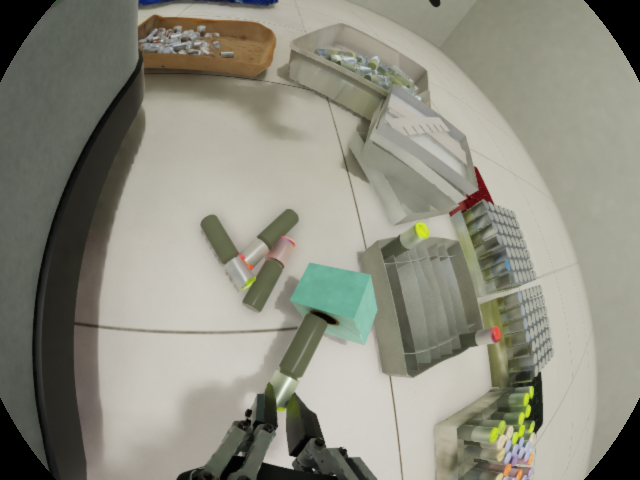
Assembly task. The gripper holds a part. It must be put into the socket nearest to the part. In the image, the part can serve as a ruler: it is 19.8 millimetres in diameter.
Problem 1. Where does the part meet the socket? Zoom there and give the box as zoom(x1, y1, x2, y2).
zoom(250, 290, 390, 430)
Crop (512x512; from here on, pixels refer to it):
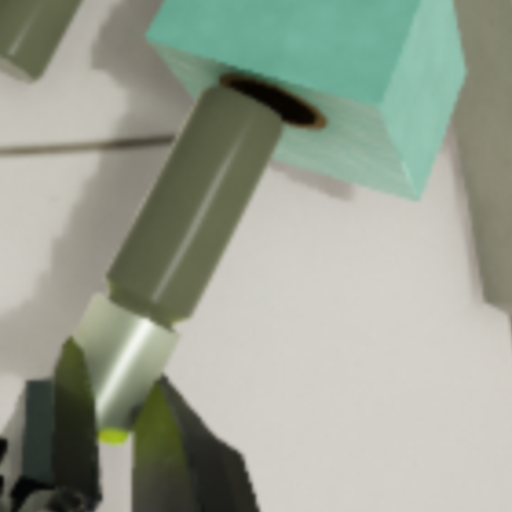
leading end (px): (245, 104)
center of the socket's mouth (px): (272, 103)
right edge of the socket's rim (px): (316, 122)
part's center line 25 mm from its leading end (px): (194, 207)
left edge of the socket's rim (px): (228, 83)
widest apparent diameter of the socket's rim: 95 px
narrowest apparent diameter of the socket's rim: 27 px
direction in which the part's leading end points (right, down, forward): [0.42, -0.77, 0.48]
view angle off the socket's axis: 73.5°
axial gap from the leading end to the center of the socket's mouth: 2.2 mm
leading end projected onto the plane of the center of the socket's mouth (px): (249, 95)
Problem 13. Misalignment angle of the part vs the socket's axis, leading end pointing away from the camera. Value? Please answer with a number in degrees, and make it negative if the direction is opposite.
-3.3
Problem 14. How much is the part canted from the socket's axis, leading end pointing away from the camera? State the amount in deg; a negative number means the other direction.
-3.3
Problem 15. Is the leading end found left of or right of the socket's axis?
left
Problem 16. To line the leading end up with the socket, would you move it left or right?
right
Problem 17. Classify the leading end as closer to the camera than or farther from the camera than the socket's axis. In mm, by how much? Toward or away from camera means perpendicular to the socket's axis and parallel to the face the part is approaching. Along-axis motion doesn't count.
Unclear from this view: probably between 1.0 mm closer and 11.0 mm farther. I'd look again from closer, or from another side.
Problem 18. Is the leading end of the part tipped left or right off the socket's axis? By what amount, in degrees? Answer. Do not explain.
1.4° right
